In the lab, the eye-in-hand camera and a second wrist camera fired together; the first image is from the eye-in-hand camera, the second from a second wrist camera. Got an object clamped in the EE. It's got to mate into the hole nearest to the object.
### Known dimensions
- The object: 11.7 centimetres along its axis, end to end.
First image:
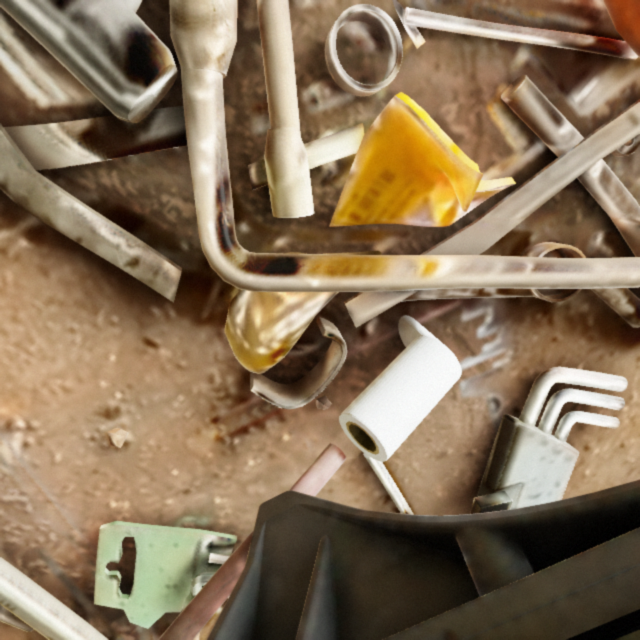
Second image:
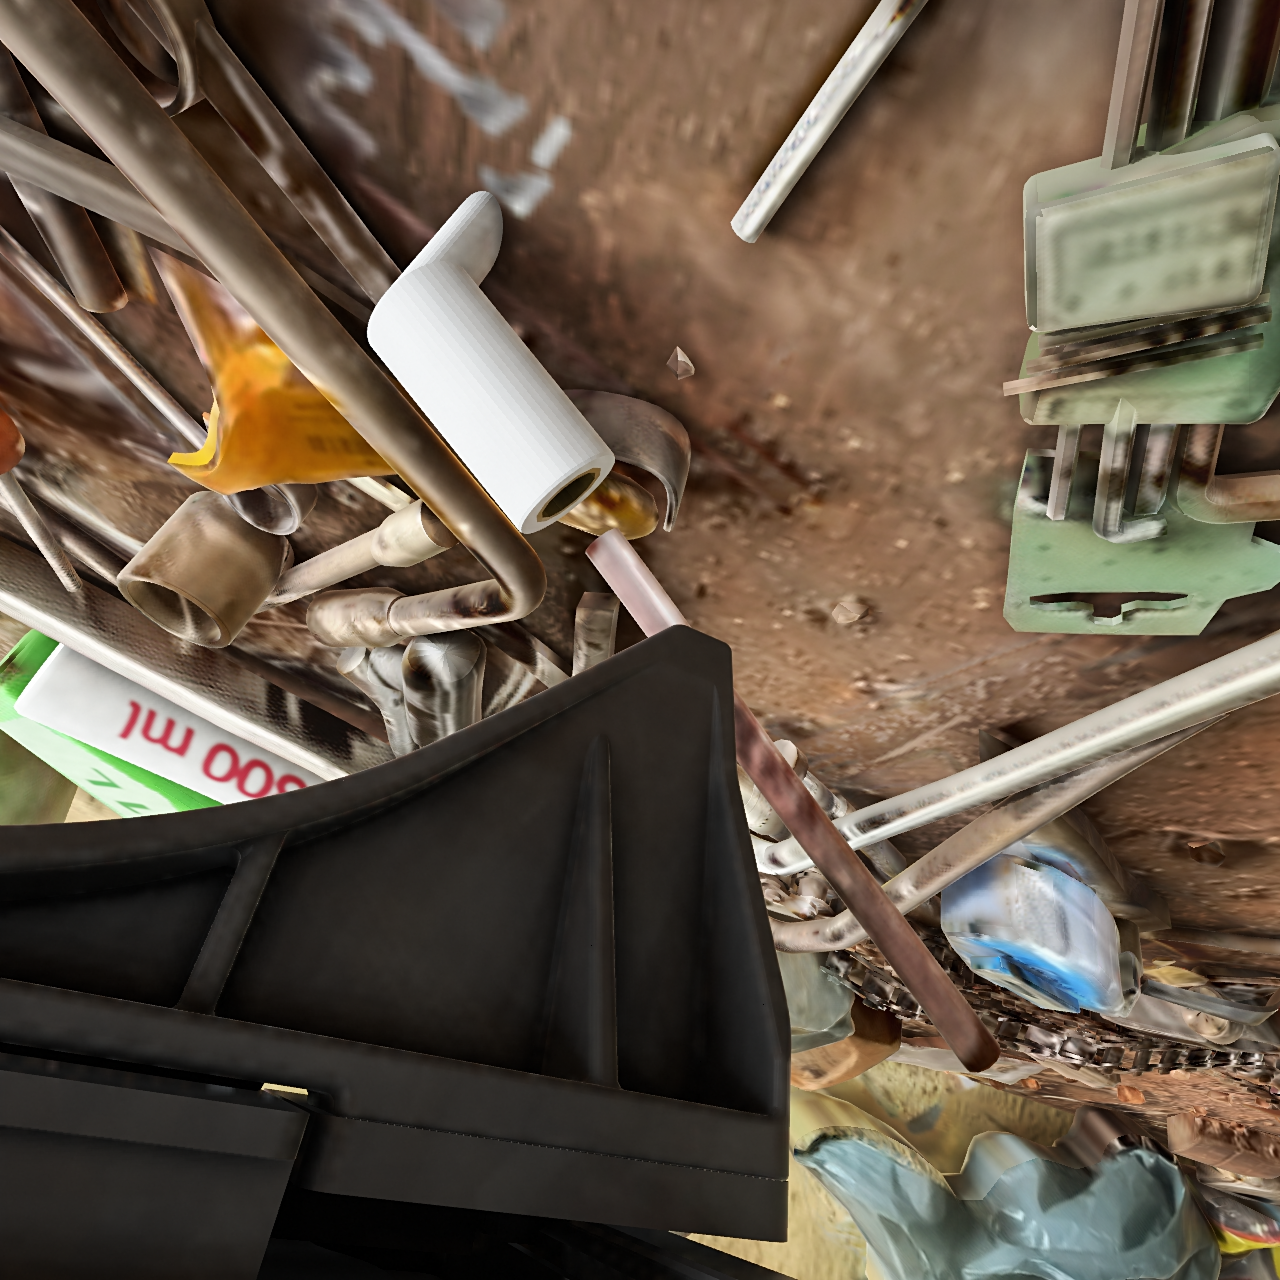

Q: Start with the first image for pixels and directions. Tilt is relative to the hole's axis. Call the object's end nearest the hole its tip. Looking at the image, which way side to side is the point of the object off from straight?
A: Left
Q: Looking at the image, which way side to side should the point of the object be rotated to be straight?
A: Right
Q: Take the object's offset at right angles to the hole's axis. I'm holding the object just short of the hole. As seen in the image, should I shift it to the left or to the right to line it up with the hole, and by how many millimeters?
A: To the right, 3.1 mm
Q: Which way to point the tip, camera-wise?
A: Toward the camera.
